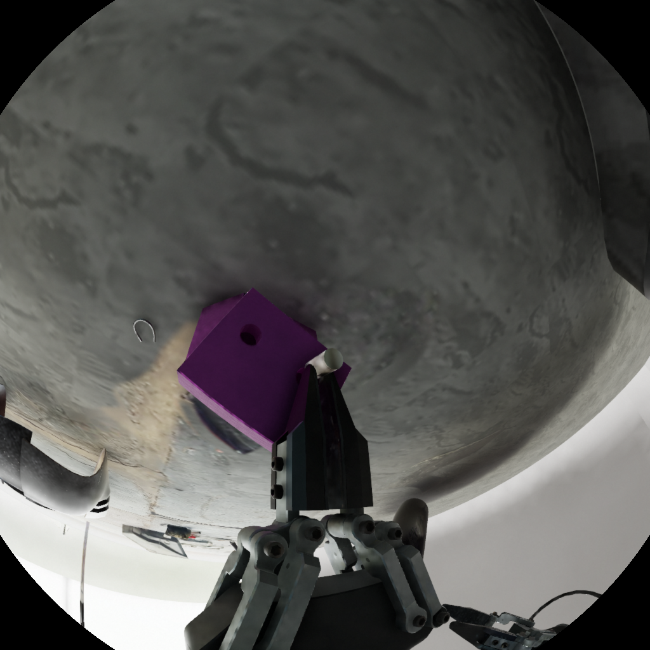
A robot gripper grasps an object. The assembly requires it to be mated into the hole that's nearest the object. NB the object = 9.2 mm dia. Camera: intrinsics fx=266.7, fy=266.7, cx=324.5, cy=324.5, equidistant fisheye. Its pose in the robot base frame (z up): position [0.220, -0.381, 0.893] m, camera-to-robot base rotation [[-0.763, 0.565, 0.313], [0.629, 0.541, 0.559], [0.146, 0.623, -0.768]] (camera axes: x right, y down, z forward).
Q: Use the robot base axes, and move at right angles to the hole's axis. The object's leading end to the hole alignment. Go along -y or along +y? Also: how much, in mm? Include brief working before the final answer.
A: Move down in the image ≈ 1.6 mm, along [0.09, 0.69, 0.72]
Move farther from the camera ≈ -3.2 mm, along [-0.56, 0.63, -0.54]
y: 1.6 × 0.69 + -3.2 × 0.63 = -0.9 mm
Answer: 0.9 mm -y
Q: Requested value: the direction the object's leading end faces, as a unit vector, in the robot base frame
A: [0.84, 0.34, -0.43]
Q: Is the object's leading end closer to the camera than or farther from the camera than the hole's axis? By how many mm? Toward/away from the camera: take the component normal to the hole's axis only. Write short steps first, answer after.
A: Leading end at (313, 369), hole at (306, 378)
Gap along the axis ≈ 4.2 mm
Pushed straight in, it lands at (309, 372)
Its miss has a component of 6.0 px farther from the camera
Scale that way ≈ 1.9 px/mm
Offset = 6.0 / 1.9 = 3.2 mm
Answer: 3.2 mm farther
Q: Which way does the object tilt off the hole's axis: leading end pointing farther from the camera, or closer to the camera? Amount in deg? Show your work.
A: If it were straight, the object would be seen about 30° from end-on
It's seen about 31° from end-on
Its tail end leans 31 - 30 = 1° farther from the camera, so its leading end points closer to the camera
Answer: 1° closer
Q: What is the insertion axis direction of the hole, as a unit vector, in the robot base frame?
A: [0.82, 0.35, -0.45]
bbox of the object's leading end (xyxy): [304, 360, 322, 379]
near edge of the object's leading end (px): (305, 374)
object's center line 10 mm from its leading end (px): (324, 363)
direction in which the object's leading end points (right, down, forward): [-0.49, 0.39, 0.78]
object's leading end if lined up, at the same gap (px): (309, 376)
